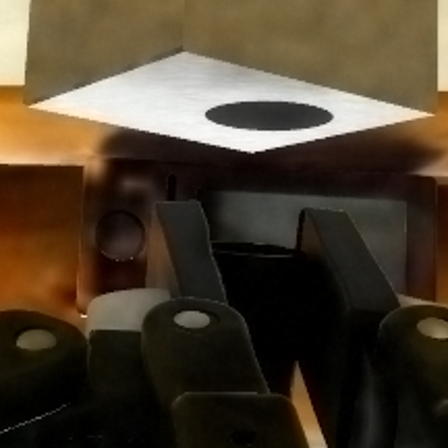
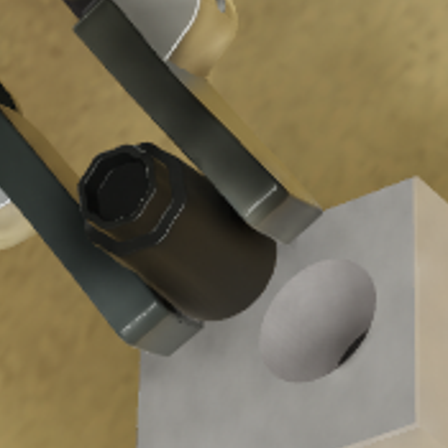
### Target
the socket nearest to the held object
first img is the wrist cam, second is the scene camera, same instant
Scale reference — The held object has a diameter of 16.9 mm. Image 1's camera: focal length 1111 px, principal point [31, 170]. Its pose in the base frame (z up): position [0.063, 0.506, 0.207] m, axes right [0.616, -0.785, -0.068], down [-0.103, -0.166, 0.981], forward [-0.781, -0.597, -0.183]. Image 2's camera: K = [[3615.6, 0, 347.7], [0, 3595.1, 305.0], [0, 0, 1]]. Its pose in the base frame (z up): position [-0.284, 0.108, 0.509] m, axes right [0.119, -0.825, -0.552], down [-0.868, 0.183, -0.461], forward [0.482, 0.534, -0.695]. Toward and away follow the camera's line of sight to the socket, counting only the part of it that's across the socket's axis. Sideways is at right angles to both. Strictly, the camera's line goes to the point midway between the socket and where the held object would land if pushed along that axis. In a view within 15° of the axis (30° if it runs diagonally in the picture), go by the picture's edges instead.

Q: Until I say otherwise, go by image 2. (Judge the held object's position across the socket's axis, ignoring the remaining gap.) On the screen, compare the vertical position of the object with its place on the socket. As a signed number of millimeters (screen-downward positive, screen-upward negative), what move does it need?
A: -2 mm

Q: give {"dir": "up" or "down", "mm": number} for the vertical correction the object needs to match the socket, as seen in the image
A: {"dir": "up", "mm": 2}

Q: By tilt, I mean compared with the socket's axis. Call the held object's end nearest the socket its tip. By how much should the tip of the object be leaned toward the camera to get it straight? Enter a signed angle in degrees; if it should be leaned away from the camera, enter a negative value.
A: 14°

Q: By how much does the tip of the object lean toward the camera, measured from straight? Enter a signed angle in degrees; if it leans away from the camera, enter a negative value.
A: -14°

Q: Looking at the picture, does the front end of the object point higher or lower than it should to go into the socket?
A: higher

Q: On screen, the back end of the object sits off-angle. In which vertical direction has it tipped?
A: Down
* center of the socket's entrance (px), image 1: [268, 116]
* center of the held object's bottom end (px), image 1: [249, 248]
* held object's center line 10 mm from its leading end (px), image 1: [245, 314]
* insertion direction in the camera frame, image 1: [0.07, -0.98, 0.18]
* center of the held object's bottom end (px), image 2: [221, 262]
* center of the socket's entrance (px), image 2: [317, 320]
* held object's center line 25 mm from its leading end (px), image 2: [131, 197]
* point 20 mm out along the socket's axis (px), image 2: [233, 252]
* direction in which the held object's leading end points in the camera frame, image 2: [0.43, 0.32, 0.84]
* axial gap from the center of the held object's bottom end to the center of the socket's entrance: 20 mm
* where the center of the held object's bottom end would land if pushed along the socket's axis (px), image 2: [307, 332]
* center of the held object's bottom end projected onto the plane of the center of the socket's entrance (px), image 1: [254, 116]

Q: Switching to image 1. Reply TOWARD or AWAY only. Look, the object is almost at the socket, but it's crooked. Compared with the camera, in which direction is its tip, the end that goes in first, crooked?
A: TOWARD

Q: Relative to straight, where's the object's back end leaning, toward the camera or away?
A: It's leaning away from the camera.

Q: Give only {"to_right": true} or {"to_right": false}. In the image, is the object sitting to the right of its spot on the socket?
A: {"to_right": false}

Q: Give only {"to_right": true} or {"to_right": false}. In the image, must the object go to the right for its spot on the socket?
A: {"to_right": true}
